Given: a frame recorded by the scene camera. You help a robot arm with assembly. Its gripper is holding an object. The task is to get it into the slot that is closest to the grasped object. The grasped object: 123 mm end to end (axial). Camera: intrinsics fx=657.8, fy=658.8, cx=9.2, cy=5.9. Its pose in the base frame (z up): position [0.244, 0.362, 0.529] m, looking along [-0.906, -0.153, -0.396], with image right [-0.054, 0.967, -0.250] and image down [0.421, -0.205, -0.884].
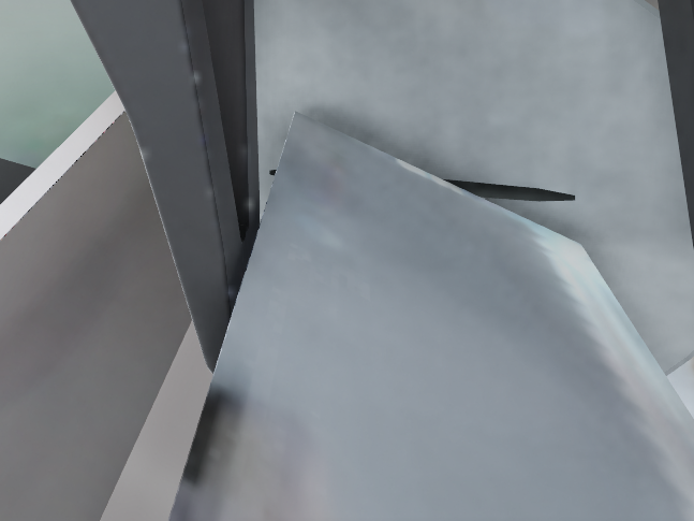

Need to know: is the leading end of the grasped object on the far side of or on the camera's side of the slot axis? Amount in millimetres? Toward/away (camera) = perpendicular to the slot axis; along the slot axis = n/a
camera's side, 3.1 mm
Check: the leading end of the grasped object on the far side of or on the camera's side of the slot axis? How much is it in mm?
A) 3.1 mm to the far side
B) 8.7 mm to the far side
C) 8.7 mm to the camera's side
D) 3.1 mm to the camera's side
D
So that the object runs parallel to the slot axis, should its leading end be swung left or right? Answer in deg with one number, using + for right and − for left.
1
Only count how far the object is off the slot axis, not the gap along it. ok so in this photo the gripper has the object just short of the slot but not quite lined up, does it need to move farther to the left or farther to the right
farther to the left
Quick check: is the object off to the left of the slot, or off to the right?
It's off to the right.
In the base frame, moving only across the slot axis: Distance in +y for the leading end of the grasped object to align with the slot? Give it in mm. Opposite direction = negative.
-3.1
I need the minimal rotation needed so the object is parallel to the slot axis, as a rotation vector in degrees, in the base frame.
[0, 0, 0]
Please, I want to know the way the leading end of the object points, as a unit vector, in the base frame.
[-0.88, 0.34, -0.34]
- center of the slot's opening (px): [407, 183]
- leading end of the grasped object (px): [426, 173]
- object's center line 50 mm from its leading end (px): [465, 330]
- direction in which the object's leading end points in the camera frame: [0.46, -0.14, 0.87]
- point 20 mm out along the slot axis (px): [414, 230]
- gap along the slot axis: 3.1 mm
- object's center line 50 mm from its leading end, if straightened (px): [460, 332]
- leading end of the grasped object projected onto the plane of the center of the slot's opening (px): [425, 167]
